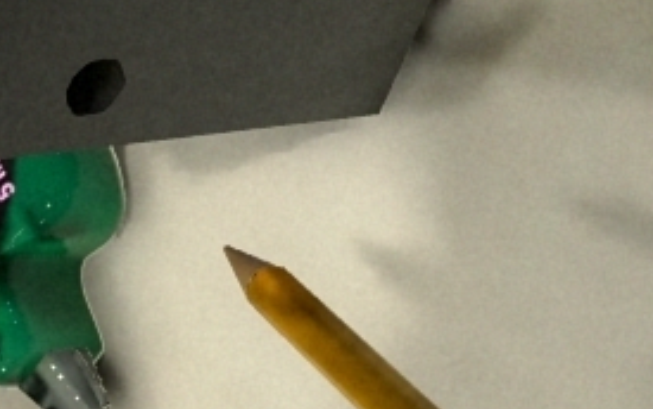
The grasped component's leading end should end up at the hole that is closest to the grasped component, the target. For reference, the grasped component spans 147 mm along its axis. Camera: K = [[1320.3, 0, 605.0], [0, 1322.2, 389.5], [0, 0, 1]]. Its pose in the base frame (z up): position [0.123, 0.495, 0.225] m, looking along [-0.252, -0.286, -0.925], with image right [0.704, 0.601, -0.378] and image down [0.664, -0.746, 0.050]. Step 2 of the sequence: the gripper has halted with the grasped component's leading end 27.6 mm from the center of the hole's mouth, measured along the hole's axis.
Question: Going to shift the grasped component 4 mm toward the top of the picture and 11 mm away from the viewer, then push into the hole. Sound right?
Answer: No. That move goes the wrong way. Swing the grasped component's rear end 23 deg away from the viewer, pivoting on its leading end. Shift the grasped component 4 mm toward the top of the picture and 11 mm toward the viewer. Then push it straight in.
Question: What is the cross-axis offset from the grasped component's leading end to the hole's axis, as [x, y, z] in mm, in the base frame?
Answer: [-0.2, 7.9, 8.1]
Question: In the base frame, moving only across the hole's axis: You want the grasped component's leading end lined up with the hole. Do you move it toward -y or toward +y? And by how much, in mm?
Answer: +y, 8 mm
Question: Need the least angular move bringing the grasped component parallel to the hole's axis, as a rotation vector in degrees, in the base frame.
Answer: [-1, 21, -10]
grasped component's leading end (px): (225, 247)
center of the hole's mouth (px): (96, 87)
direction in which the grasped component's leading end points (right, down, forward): [-0.62, -0.48, 0.62]
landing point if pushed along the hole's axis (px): (110, 138)
